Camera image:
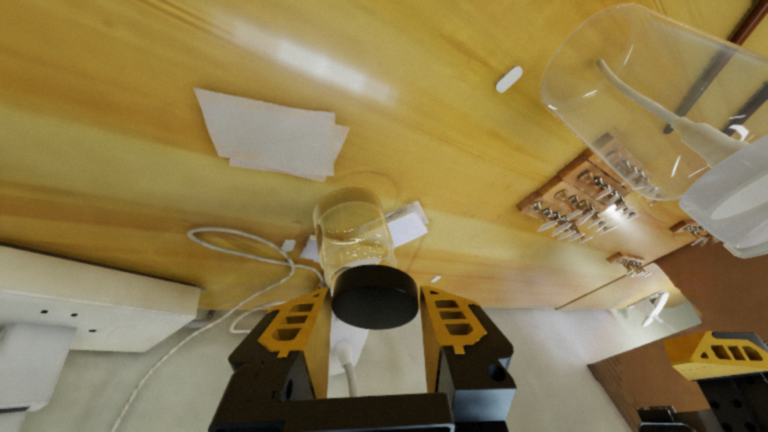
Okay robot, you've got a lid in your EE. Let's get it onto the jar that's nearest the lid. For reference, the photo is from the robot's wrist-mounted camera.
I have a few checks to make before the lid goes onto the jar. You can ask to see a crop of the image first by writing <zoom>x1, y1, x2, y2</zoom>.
<zoom>280, 180, 460, 360</zoom>
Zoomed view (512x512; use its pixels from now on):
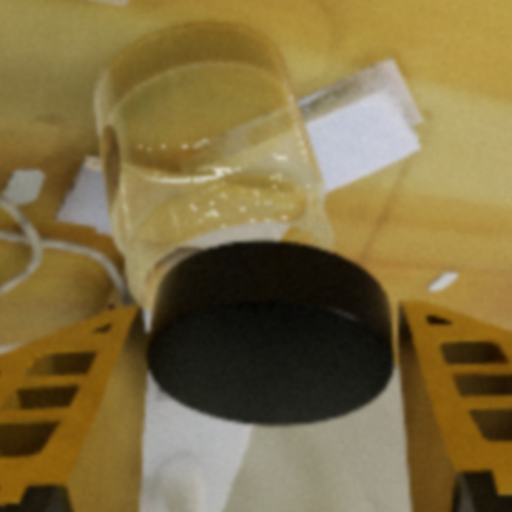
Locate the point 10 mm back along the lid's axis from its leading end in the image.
(270, 353)
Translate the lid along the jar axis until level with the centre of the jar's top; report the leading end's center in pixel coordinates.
(260, 260)
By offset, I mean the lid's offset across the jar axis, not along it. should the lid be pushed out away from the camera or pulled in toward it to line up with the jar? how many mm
pushed out away from the camera, 3.3 mm
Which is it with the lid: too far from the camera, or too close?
Too close to the camera, 3.3 mm.
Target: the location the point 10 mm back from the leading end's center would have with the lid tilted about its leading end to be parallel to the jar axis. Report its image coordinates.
(284, 355)
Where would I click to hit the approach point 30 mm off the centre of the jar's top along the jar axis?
(267, 409)
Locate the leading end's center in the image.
(272, 309)
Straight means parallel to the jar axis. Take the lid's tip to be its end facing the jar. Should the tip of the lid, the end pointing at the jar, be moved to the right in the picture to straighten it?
No
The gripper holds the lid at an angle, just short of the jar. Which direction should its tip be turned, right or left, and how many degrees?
Left, 15 degrees
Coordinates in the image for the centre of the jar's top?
(235, 273)
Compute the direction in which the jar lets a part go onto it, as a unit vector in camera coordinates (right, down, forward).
[-0.25, -0.76, 0.60]
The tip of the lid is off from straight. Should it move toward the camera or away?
toward
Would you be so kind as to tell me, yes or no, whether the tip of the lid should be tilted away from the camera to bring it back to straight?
No
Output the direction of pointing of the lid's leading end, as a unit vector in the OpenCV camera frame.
[0.02, -0.70, 0.72]
